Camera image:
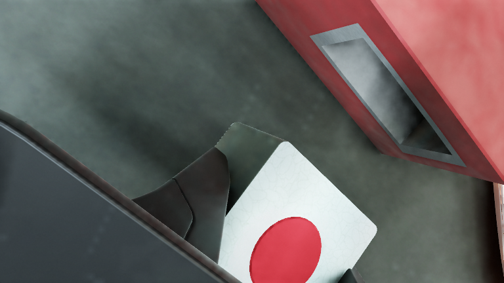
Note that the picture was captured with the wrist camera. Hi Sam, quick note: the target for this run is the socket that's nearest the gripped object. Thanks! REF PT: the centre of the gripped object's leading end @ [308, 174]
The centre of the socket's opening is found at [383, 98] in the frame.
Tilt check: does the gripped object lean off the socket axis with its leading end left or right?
left
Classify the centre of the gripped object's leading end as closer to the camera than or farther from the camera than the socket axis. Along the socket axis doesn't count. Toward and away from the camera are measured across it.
closer
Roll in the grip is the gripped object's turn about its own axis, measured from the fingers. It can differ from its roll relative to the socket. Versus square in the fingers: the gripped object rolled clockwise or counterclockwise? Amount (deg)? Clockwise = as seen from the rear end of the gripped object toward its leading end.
clockwise, 14 deg
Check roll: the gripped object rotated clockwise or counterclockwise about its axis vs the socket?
clockwise
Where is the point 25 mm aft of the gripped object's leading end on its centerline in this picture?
[245, 260]
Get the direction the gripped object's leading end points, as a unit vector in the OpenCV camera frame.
[0.60, -0.79, 0.14]
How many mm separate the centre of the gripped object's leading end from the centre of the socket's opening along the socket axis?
31 mm
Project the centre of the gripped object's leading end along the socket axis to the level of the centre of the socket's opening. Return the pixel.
[395, 84]
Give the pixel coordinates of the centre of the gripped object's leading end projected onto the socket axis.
[304, 179]
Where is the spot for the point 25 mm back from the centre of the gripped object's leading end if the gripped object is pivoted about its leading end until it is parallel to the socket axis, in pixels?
[234, 250]
